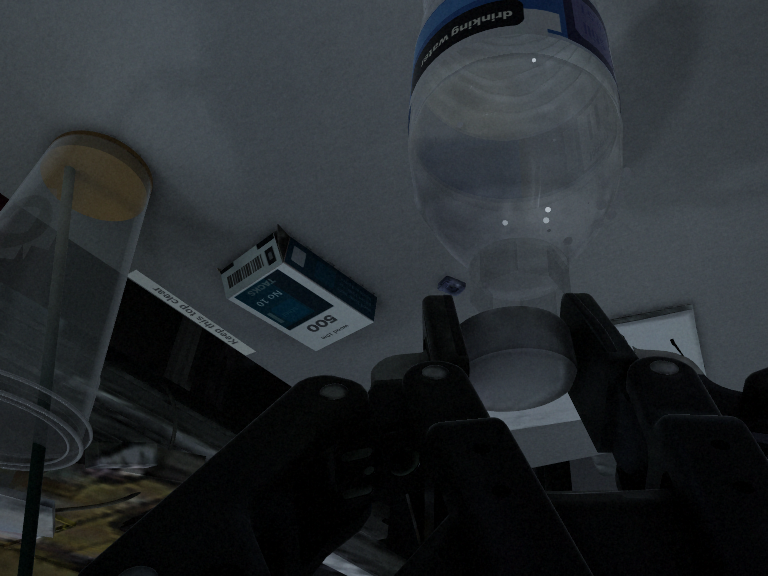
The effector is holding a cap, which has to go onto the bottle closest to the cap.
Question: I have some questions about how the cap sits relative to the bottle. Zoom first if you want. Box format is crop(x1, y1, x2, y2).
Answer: crop(390, 230, 620, 460)
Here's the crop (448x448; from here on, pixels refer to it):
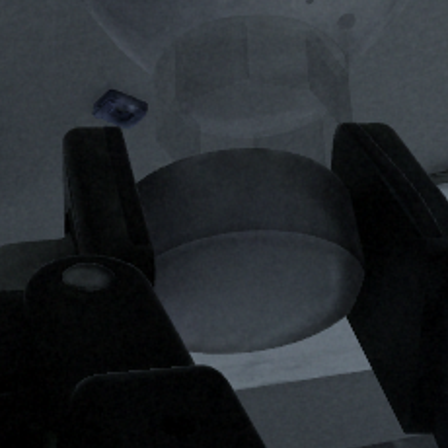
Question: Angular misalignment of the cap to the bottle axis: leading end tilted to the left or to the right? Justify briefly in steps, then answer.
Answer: Leading end at (229, 214)
10 mm back along its center line: (239, 284)
If it were straight, that would be at (231, 284)
The difference has a component of 8.7 px to the right
At about 8.5 px/mm, that's 8.7 / 8.5 = 1.0 mm
Its rear end leans asin(1.0 / 10) = 6° that way, so its leading end points to the left
=> Left
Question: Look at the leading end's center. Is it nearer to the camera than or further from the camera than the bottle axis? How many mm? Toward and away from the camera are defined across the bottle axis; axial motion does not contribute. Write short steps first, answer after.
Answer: Leading end at (229, 214), bottle at (252, 133)
Gap along the axis ≈ 9.0 mm
Pushed straight on, it lands at (227, 155)
Its miss has a component of 21.4 px further from the camera
Scale that way ≈ 4.72 px/mm
Offset = 21.4 / 4.72 = 4.5 mm
=> Further, 4.5 mm
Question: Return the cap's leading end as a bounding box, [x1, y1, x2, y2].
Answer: [110, 143, 350, 276]
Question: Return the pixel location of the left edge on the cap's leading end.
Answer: (110, 227)
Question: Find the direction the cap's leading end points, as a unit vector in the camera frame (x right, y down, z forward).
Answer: [-0.02, -0.79, 0.61]
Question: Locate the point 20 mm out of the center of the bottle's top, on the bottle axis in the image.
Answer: (258, 270)
